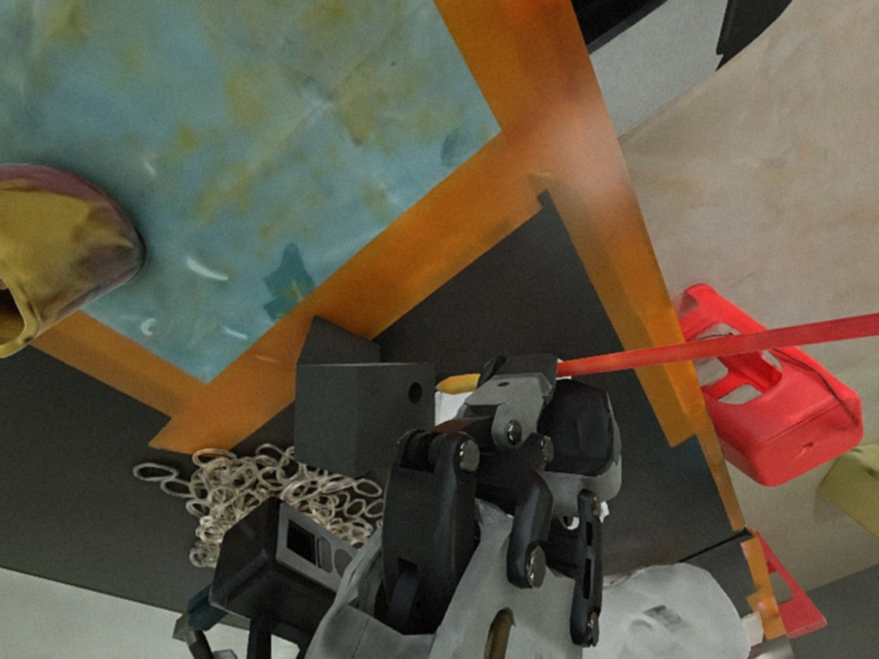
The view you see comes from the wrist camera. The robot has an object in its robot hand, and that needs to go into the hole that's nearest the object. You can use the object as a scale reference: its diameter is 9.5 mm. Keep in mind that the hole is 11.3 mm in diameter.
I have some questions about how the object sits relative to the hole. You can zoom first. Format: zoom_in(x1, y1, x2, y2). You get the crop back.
zoom_in(400, 330, 520, 450)
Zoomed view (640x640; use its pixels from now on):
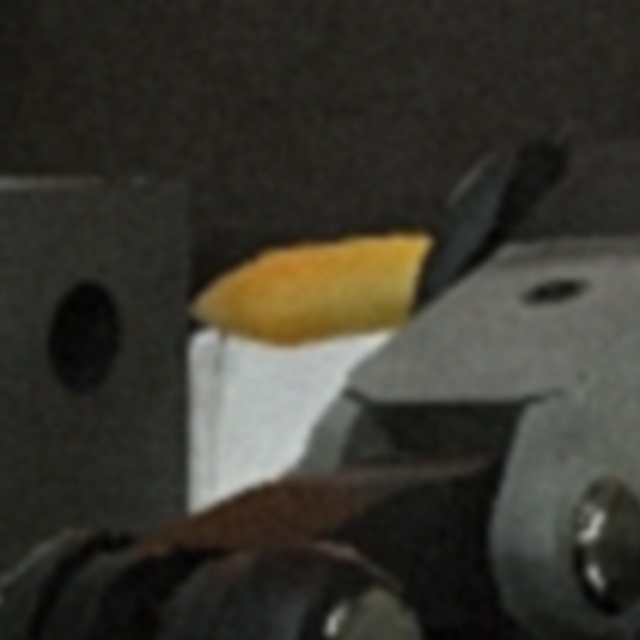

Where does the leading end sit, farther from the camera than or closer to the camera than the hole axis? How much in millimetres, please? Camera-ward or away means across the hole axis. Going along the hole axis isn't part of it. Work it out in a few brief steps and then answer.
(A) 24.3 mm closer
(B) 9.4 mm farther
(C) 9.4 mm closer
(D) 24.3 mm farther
Leading end at [190, 311], hole at [85, 338]
Gap along the axis ≈ 5.9 mm
Pushed straight in, it lands at [144, 309]
Its miss has a component of 56.2 px farther from the camera
Scale that way ≈ 5.99 px/mm
Offset = 56.2 / 5.99 = 9.4 mm
Answer: B

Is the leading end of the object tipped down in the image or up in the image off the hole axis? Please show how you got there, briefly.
Leading end at [190, 311]
20 mm back along its center line: [353, 288]
If it were straight, that would be at [359, 321]
The difference has a component of 32.8 px up in the image
At about 10.54 px/mm, that's 32.8 / 10.54 = 3.1 mm
Its back end leans asin(3.1 / 20) = 9° that way, so its leading end points down in the image
Answer: Down

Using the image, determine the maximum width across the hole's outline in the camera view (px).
116 px

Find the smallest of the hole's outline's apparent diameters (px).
71 px

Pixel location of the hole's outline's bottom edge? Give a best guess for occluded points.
[81, 397]

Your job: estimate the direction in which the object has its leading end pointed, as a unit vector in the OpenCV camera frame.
[-0.79, 0.21, 0.57]

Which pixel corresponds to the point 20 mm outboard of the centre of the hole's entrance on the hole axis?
[252, 350]

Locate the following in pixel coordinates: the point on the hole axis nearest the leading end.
[132, 341]
